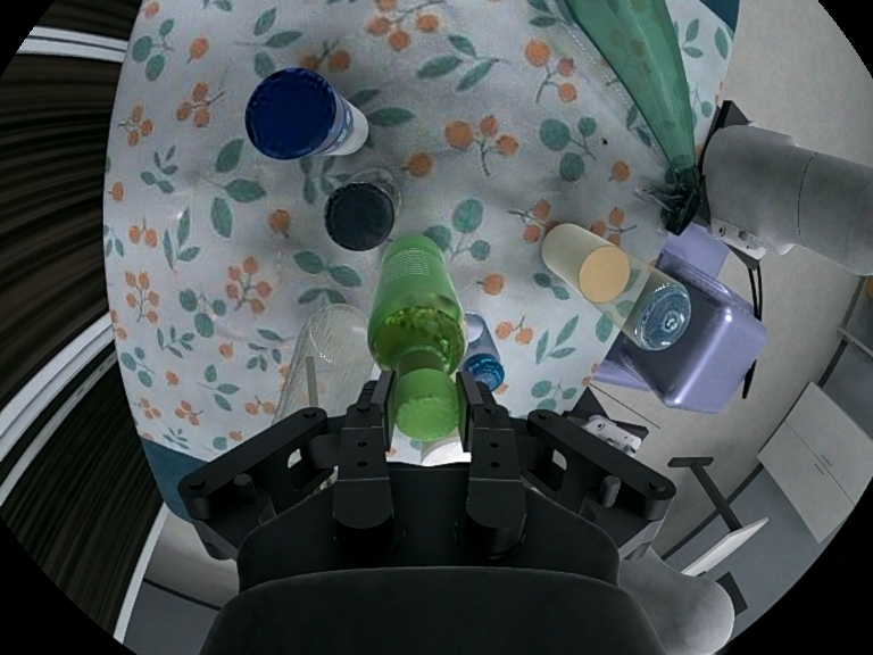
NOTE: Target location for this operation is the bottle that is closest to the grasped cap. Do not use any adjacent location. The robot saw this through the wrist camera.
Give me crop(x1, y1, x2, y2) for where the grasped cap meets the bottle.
crop(360, 330, 480, 450)
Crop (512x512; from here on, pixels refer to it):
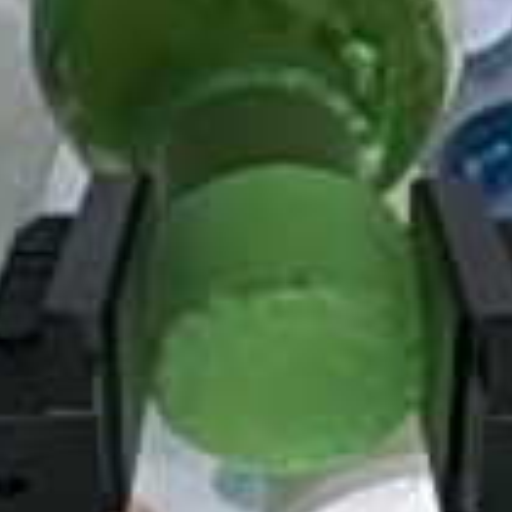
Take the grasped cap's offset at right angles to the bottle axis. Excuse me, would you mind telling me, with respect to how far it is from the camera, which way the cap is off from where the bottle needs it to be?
Too near the camera
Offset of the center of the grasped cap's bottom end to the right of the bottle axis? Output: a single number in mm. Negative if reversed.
1.7
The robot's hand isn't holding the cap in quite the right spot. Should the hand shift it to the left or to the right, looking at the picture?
It should shift it to the left.
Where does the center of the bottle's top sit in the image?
x=264, y=258
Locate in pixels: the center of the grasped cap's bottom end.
x=280, y=269
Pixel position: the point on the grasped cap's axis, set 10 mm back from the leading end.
x=284, y=331
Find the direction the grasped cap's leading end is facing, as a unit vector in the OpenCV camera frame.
[-0.06, -0.50, 0.87]
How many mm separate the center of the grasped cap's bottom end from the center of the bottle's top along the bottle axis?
8.0 mm
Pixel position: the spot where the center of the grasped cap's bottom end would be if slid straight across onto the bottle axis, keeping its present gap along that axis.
x=268, y=302
